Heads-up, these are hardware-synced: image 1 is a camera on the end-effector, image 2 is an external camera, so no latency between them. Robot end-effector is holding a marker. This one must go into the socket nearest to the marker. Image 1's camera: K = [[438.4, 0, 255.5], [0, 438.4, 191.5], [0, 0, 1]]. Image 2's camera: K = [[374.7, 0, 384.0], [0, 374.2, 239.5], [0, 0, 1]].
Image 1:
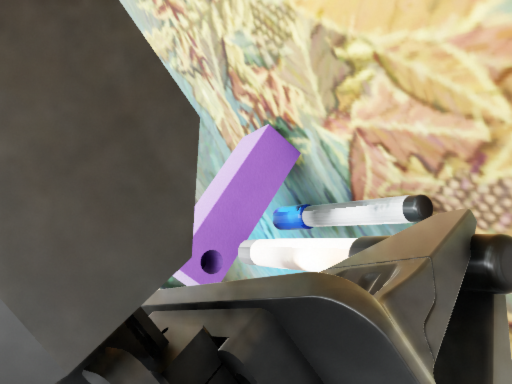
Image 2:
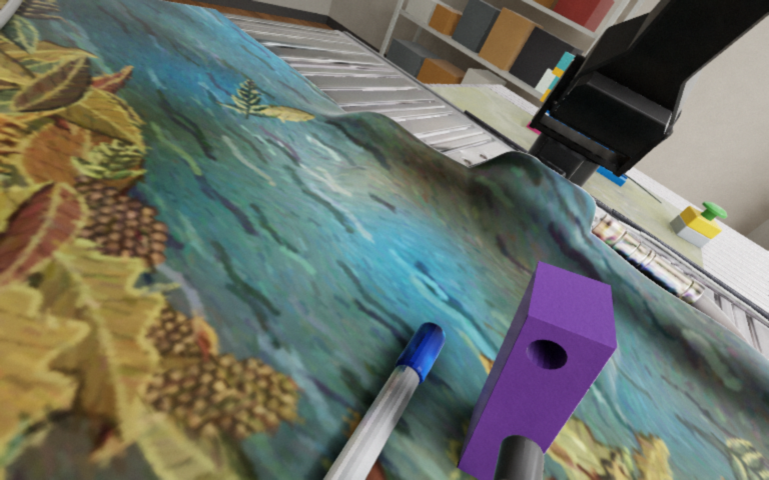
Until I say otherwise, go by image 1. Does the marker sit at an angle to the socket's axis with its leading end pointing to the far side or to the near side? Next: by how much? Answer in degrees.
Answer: 0°

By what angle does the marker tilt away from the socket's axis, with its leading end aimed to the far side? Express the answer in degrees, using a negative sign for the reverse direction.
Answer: 0

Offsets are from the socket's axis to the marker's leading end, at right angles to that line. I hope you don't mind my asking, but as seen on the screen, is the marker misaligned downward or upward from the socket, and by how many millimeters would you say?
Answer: Upward, 5.8 mm

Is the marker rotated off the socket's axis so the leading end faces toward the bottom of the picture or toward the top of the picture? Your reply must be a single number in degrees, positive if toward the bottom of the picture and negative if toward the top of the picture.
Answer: -1

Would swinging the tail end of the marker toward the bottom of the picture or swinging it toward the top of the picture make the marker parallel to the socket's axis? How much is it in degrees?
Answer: up, 1°

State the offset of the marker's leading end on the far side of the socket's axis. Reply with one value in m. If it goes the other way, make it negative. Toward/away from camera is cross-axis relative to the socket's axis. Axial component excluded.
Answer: 0.0054

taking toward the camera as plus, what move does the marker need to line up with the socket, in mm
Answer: +5.4 mm
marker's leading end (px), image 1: (247, 251)
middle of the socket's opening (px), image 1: (211, 261)
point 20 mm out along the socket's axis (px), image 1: (226, 262)
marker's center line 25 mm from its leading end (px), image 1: (272, 252)
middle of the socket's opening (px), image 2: (546, 354)
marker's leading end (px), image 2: (522, 446)
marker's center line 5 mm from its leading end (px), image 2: (520, 461)
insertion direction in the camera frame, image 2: [0.42, -0.44, 0.79]
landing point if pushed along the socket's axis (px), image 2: (534, 367)
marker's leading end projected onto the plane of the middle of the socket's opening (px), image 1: (221, 251)

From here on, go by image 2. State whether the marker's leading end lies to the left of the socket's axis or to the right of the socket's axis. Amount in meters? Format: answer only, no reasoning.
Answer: left, 0.0033 m

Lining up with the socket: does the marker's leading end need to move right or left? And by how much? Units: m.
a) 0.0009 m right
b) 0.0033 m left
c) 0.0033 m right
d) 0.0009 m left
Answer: c

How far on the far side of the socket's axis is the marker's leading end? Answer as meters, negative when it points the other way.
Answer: 0.0072

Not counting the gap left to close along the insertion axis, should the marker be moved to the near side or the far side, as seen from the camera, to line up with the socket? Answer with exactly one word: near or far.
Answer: near
